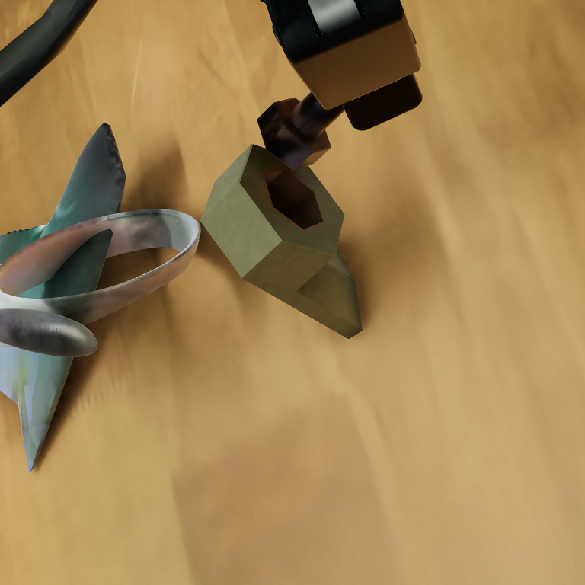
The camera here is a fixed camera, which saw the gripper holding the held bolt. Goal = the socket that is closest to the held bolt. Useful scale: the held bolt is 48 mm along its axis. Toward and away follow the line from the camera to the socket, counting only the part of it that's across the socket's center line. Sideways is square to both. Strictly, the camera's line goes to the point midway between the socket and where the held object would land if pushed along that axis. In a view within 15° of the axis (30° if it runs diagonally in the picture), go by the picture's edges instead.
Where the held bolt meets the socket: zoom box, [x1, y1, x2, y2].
[150, 40, 390, 280]
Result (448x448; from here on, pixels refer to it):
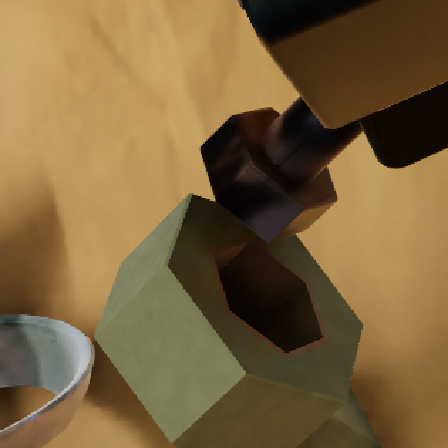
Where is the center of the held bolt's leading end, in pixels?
(247, 194)
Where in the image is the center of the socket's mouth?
(268, 296)
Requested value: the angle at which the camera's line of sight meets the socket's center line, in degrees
57.9
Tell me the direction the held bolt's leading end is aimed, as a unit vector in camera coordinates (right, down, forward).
[-0.63, 0.54, 0.55]
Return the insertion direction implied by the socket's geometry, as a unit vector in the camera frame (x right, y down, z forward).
[-0.61, 0.55, 0.57]
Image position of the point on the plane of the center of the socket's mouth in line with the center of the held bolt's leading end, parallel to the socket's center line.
(223, 218)
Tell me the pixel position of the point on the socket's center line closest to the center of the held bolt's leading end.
(293, 272)
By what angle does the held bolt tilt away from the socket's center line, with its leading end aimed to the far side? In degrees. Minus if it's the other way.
-1.1
